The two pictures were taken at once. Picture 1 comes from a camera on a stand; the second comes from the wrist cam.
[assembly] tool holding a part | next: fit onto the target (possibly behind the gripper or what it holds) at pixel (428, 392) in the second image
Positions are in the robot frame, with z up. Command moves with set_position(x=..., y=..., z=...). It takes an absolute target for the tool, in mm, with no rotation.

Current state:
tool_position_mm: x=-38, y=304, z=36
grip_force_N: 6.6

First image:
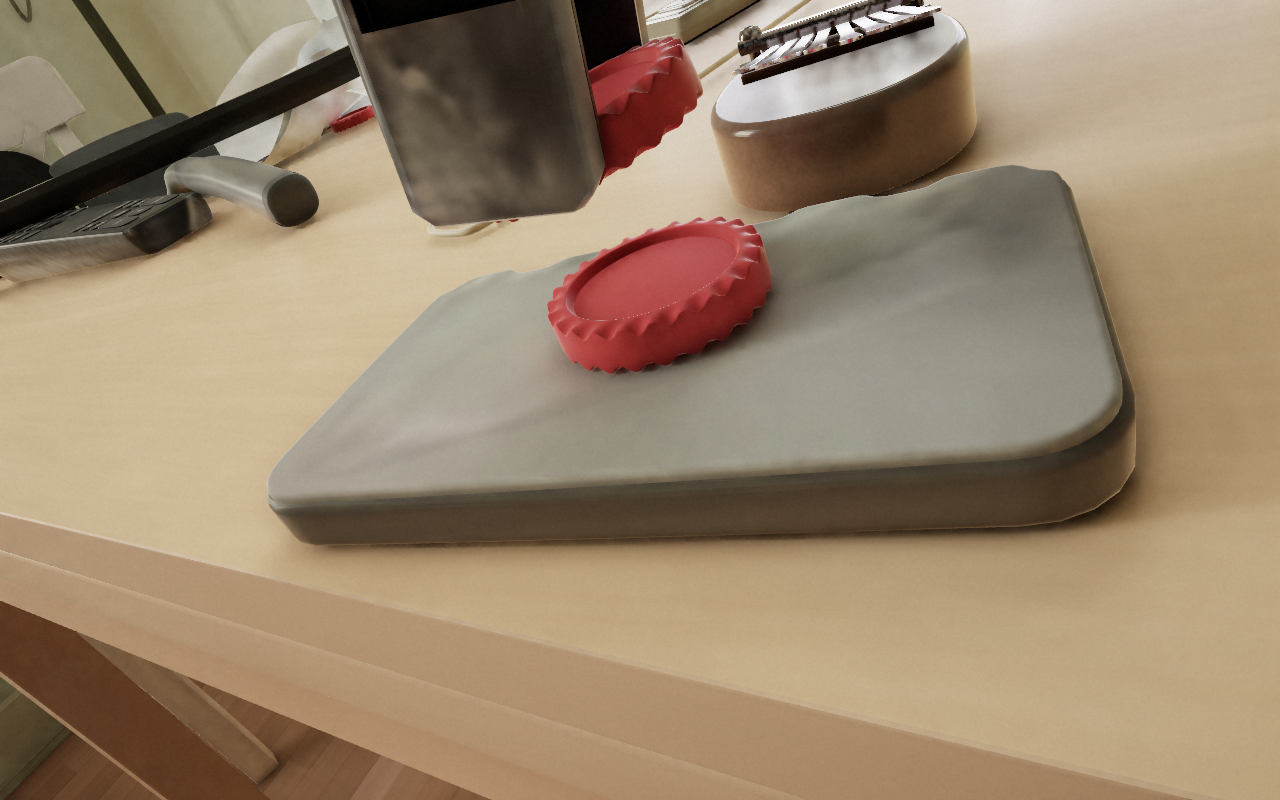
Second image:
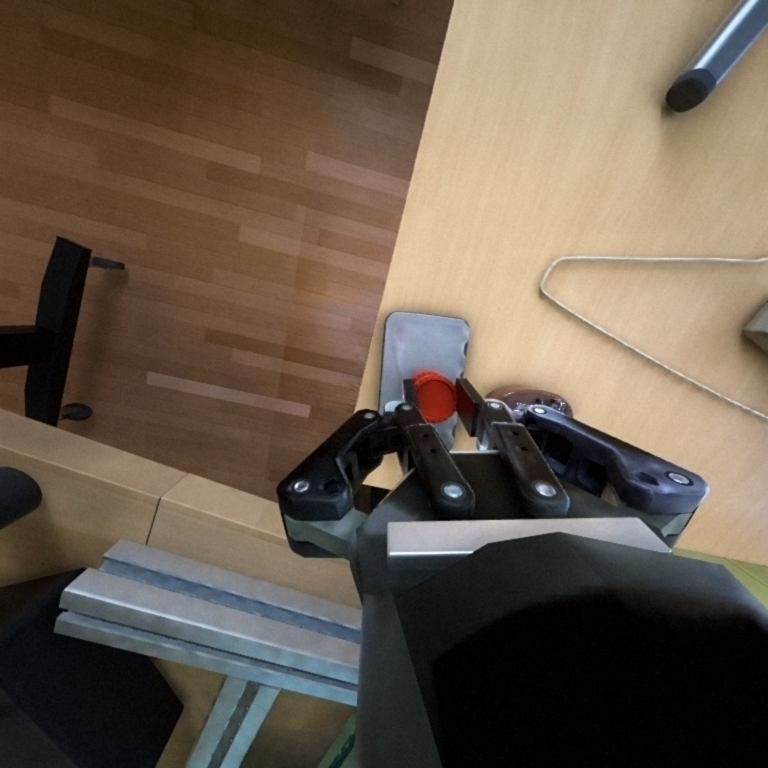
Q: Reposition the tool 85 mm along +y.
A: set_position(x=-38, y=389, z=36)
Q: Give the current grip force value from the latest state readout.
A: 6.6 N
